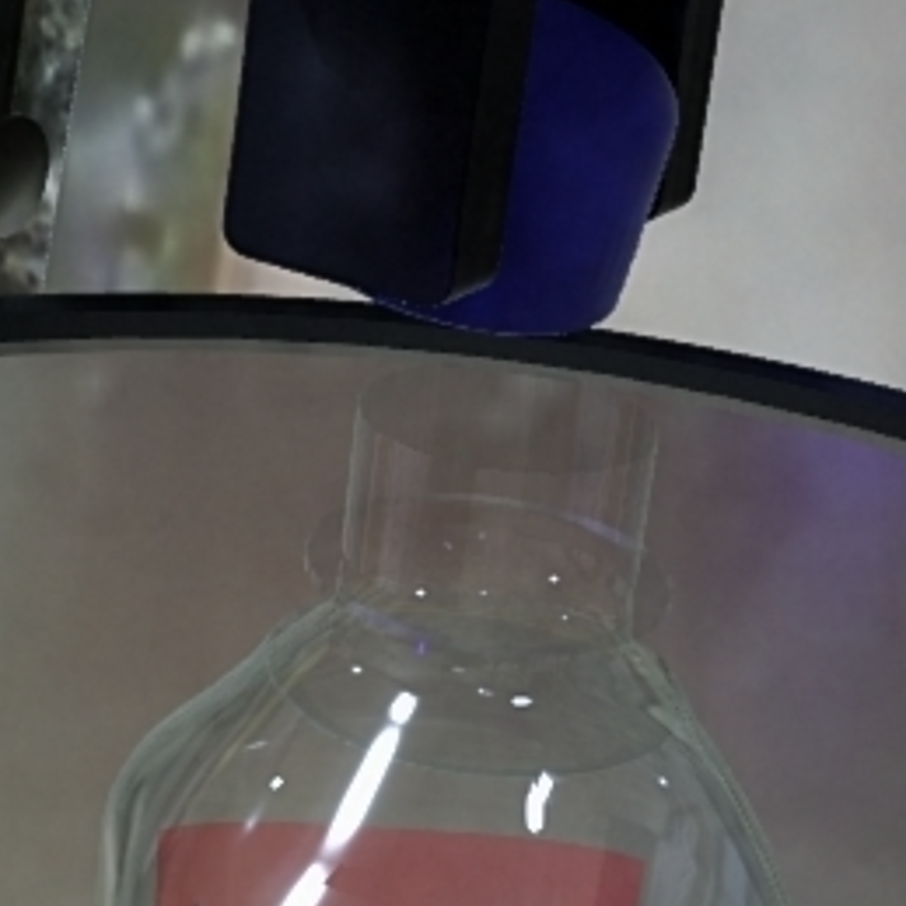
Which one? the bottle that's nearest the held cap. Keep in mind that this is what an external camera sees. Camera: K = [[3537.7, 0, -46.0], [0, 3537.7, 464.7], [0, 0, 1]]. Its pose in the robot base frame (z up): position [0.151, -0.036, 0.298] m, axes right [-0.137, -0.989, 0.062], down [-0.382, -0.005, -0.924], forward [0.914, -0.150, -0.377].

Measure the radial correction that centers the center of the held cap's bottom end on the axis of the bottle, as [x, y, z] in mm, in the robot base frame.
[-2.2, -7.2, 0.0]

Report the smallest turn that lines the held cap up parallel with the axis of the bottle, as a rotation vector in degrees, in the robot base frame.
[-9, 8, 0]

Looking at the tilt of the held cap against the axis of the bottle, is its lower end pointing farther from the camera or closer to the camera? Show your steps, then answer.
If it were straight, the held cap would be seen about 72° from end-on
It's seen about 67° from end-on
Its rear end leans 72 - 67 = 5° closer to the camera, so its lower end points farther from the camera
=> Farther

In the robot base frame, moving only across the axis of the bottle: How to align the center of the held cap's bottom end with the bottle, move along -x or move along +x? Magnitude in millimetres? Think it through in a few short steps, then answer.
Move right ≈ 7.5 mm, along [-0.31, -0.95, 0.00]
Move farther from the camera ≈ 0.1 mm, along [0.95, -0.31, 0.00]
x: 7.5 × -0.31 + 0.1 × 0.95 = -2.2 mm
=> 2.2 mm -x

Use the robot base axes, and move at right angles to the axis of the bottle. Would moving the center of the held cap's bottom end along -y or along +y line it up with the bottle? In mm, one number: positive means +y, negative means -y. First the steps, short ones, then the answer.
Move right ≈ 7.5 mm, along [-0.31, -0.95, 0.00]
Move farther from the camera ≈ 0.1 mm, along [0.95, -0.31, 0.00]
y: 7.5 × -0.95 + 0.1 × -0.31 = -7.2 mm
=> -7.2

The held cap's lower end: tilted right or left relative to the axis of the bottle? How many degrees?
11° left

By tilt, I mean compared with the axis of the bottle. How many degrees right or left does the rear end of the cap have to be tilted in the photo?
11° left.

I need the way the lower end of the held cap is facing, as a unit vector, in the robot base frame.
[0.14, 0.15, -0.98]

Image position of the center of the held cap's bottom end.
[437, 246]

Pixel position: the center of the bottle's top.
[507, 416]

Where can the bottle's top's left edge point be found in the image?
[356, 398]

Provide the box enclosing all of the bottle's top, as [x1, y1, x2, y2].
[358, 363, 658, 473]

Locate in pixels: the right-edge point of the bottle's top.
[659, 434]

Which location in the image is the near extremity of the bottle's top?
[502, 471]

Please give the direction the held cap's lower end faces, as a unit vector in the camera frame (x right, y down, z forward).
[-0.23, 0.85, 0.47]

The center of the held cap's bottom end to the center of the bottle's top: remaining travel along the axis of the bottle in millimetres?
14.4 mm

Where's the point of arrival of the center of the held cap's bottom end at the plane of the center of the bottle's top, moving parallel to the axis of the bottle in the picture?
[418, 406]

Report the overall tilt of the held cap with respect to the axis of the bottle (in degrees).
12
